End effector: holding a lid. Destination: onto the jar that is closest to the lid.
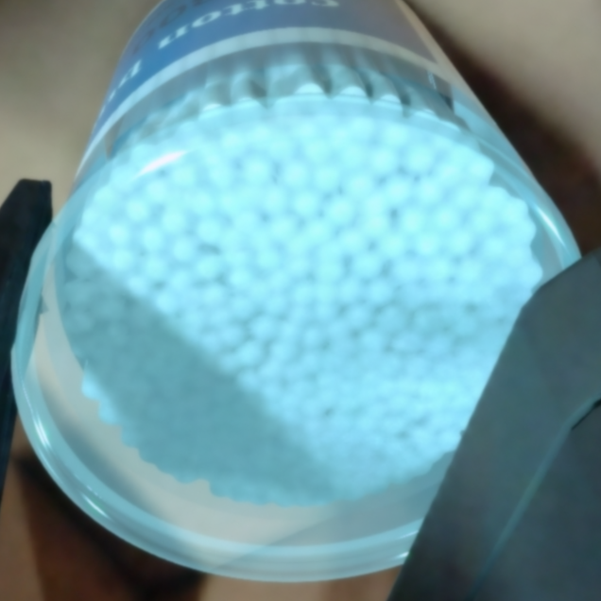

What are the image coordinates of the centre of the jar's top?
(303, 328)
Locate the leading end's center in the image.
(301, 369)
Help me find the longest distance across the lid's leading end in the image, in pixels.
574 px
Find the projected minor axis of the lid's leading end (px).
460 px
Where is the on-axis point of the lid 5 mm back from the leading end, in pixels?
(304, 391)
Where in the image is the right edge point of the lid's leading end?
(587, 335)
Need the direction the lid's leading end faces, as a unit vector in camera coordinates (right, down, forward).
[-0.03, -0.63, 0.77]
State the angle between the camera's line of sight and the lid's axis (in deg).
37.8°
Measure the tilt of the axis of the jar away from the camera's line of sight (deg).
31.2°
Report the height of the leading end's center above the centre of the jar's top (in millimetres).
5.7 mm
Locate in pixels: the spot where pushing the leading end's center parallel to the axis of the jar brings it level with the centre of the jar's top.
(299, 348)
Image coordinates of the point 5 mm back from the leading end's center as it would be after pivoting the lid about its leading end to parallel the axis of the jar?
(304, 389)
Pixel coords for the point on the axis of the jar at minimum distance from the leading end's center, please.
(305, 349)
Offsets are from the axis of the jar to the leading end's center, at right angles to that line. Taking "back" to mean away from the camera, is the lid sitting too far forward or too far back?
too far back
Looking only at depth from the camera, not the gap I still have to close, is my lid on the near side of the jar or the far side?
It's on the far side.
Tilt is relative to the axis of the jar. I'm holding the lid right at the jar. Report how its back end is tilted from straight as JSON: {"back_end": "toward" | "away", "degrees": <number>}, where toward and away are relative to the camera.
{"back_end": "away", "degrees": 4.1}
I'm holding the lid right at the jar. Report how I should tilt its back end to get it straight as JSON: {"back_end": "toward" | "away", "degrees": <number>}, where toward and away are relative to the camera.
{"back_end": "toward", "degrees": 4.1}
